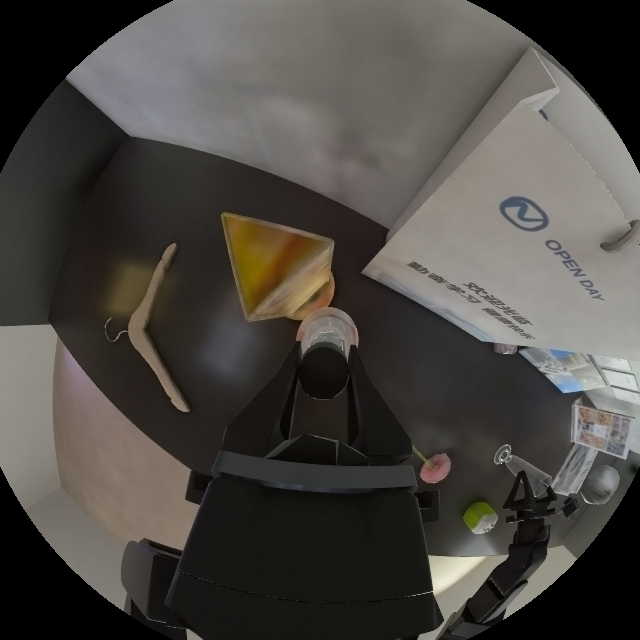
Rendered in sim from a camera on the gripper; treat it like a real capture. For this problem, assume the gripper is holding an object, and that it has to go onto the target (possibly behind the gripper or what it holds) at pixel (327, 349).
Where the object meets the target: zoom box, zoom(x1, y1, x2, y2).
zoom(280, 310, 380, 410)
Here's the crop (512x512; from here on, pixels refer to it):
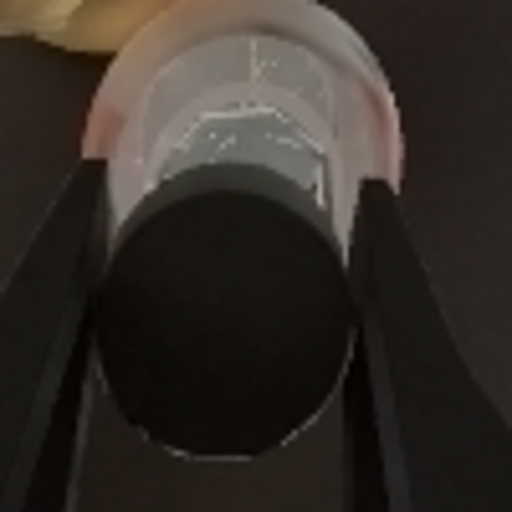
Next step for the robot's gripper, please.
Swing the object's back end 5° toward the top of the picture, pivoting on its leading end. Move the object 2.9 mm to the right and 6.8 mm toward the top of the picture. Then slide it straight on.
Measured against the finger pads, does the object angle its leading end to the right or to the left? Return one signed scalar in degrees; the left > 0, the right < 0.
+1
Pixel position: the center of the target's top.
(245, 202)
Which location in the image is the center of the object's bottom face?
(225, 292)
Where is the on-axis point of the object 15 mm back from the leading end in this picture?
(223, 331)
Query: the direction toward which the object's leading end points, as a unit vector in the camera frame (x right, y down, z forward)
[0.03, -0.11, 0.99]
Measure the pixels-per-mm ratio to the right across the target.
6.8
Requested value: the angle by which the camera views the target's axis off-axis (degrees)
8°
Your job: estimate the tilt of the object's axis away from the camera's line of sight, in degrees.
17°
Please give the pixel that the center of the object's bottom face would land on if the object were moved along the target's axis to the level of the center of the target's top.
(225, 248)
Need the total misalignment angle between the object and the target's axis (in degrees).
5°
